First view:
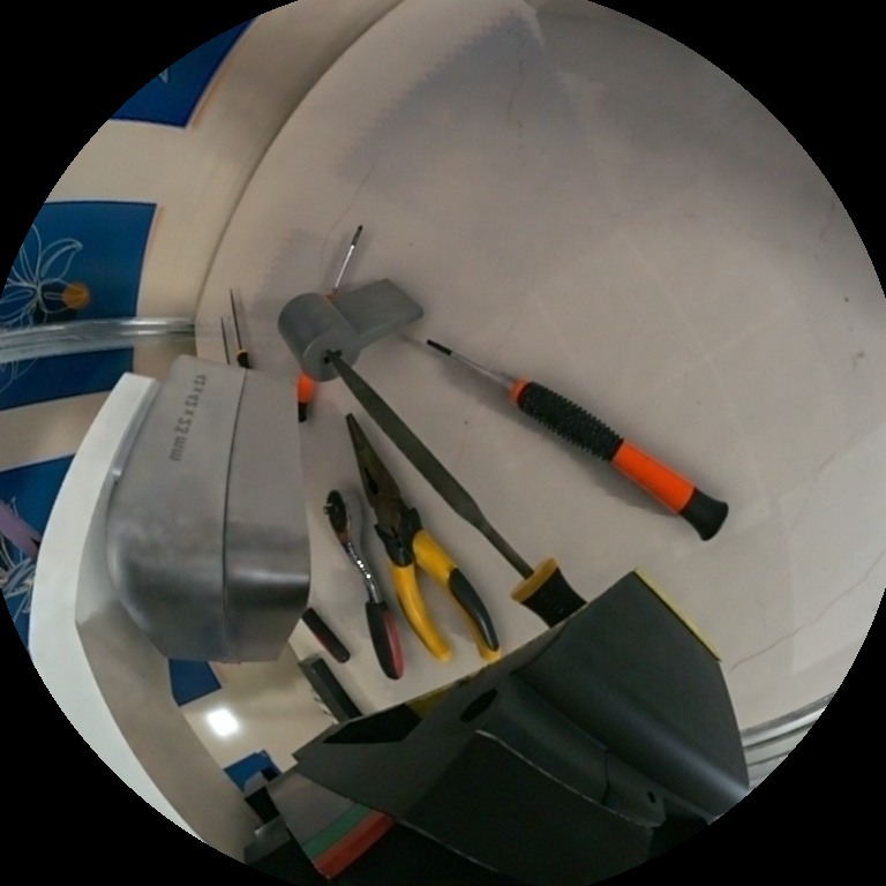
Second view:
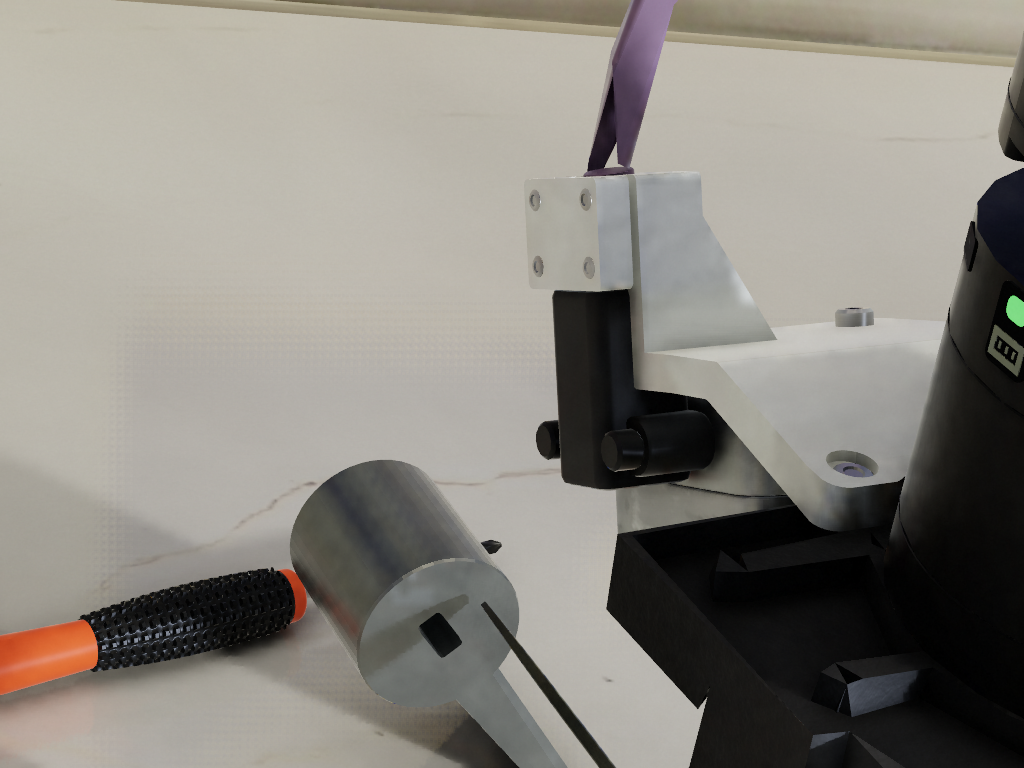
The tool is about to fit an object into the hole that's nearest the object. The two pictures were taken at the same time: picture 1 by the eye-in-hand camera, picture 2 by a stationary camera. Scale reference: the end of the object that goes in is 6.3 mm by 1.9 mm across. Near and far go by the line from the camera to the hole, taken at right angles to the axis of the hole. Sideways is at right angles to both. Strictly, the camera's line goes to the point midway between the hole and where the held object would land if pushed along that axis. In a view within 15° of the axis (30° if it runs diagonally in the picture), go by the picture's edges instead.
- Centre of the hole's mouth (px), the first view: (332, 356)
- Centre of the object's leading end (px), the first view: (327, 350)
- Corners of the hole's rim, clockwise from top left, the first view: (323, 357), (340, 348), (342, 355), (325, 364)
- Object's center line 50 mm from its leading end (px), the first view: (396, 430)
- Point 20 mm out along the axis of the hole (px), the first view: (353, 384)
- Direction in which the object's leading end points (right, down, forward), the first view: [-0.65, -0.69, 0.31]
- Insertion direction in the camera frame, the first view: [-0.62, -0.72, 0.32]
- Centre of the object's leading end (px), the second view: (484, 605)
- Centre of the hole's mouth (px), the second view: (440, 635)
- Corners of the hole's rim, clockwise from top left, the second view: (416, 627), (438, 610), (463, 642), (441, 659)
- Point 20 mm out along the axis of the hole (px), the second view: (484, 699)
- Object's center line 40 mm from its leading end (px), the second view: (588, 742)
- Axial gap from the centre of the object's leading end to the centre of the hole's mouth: 0.0040 m
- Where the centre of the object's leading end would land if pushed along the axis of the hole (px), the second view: (475, 592)
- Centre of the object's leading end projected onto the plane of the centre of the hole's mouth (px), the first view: (323, 345)
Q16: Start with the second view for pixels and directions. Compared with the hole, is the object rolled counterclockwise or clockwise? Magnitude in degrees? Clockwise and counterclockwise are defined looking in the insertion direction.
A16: Counterclockwise, 0.4 deg
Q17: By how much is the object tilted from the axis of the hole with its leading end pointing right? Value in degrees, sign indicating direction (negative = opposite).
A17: -0.6
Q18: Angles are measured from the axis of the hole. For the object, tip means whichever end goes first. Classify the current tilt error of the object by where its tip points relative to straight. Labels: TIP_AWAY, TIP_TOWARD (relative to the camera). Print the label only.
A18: TIP_TOWARD
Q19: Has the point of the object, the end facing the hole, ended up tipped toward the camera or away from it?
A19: Toward the camera
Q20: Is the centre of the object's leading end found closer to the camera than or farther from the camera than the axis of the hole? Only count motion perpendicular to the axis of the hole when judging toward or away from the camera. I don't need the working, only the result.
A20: Closer
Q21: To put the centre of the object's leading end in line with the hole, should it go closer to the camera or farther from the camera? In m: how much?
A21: Farther, 0.0031 m
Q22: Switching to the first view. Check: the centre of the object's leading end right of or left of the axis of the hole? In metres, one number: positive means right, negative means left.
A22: -0.0005
